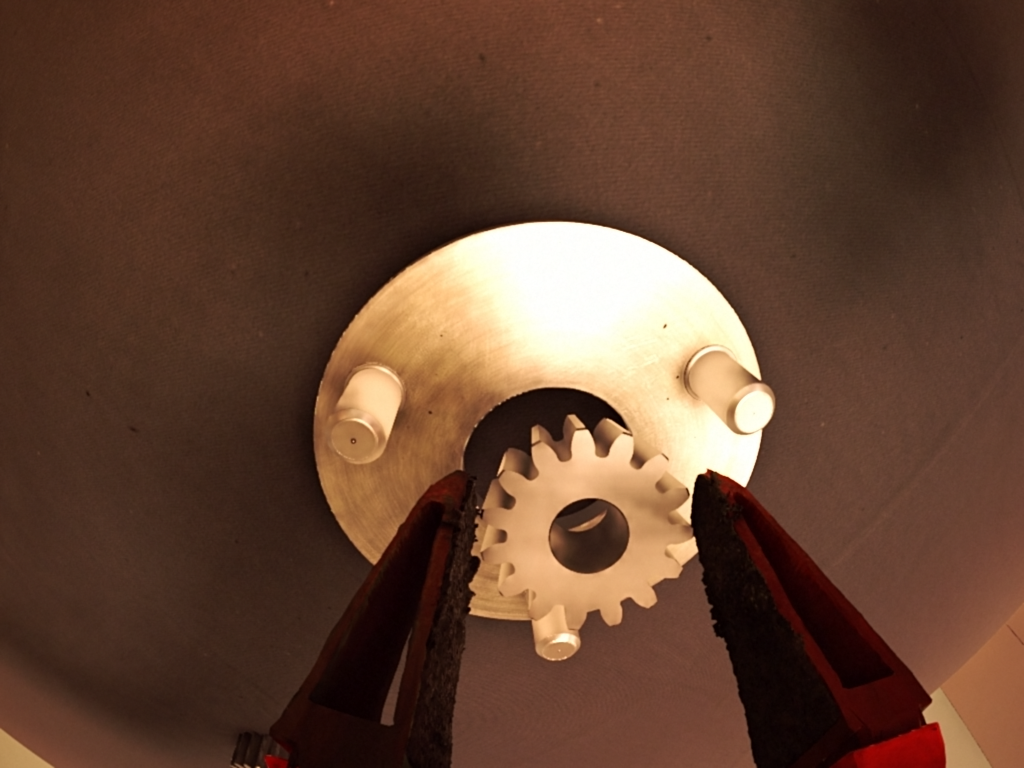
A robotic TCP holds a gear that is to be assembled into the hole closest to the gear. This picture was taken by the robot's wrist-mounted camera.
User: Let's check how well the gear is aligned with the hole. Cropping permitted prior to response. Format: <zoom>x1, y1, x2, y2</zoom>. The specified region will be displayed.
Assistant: <zoom>340, 210, 810, 680</zoom>
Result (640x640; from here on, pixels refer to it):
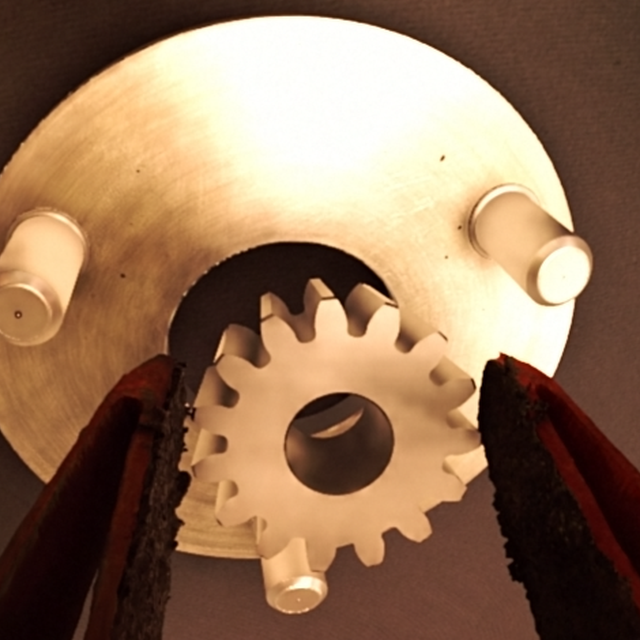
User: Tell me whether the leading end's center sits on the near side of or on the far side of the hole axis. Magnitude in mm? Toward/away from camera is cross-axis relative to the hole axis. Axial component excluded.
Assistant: 4.9 mm to the near side
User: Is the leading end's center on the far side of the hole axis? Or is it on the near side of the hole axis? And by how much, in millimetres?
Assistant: 4.9 mm to the near side
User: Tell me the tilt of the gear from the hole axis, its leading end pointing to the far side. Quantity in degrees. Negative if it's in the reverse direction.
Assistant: 22.2
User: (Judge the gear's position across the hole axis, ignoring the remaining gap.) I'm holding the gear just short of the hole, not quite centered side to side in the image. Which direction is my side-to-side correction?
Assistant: Leftward.
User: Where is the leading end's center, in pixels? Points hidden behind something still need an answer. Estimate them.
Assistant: (323, 397)
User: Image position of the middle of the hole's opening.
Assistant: (286, 351)
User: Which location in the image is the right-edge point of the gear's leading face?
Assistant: (437, 363)
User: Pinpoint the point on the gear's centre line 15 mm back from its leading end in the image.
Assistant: (332, 423)
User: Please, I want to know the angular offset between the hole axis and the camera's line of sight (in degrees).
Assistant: 34.2
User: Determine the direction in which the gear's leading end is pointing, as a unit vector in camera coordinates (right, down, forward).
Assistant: [0.04, -0.03, 1.00]
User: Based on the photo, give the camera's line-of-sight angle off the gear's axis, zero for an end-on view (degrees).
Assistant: 16.7
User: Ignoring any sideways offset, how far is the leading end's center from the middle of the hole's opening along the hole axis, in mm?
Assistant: 24.3 mm
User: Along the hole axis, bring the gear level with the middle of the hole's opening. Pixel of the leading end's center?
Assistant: (302, 327)
